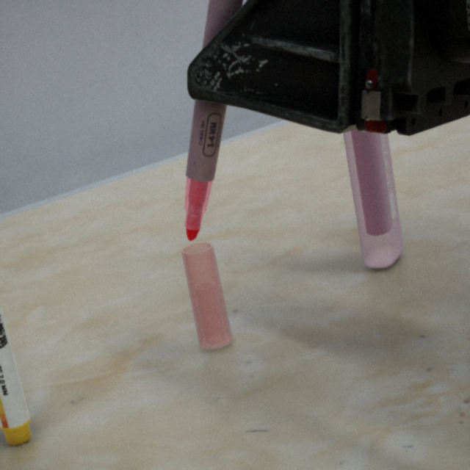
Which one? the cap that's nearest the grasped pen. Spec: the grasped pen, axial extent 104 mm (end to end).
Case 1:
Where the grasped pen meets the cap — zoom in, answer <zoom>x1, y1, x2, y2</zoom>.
<zoom>150, 160, 250, 260</zoom>
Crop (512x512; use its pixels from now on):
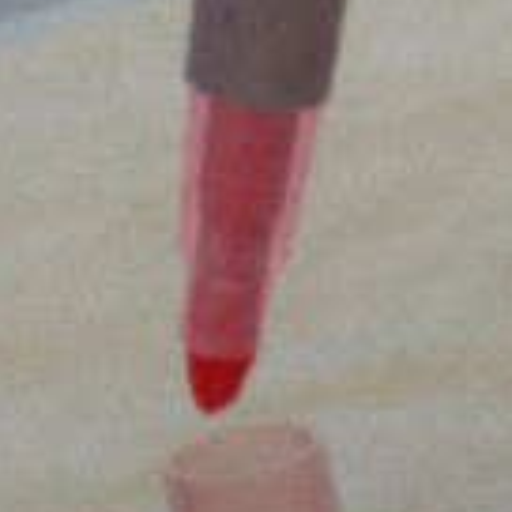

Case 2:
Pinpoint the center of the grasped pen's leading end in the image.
(209, 413)

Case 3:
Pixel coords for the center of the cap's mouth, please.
(242, 450)

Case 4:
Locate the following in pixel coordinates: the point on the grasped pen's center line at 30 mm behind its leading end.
(265, 38)

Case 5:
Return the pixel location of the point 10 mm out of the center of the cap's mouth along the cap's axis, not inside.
(217, 326)

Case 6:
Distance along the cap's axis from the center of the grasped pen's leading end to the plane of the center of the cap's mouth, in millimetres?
3.7 mm

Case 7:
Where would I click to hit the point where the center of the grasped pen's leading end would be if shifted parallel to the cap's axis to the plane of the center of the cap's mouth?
(218, 458)

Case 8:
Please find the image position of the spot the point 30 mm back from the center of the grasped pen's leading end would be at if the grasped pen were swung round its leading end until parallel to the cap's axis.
(133, 35)

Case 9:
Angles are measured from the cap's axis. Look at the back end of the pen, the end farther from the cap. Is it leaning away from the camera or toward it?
Toward it

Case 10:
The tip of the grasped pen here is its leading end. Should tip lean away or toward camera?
toward
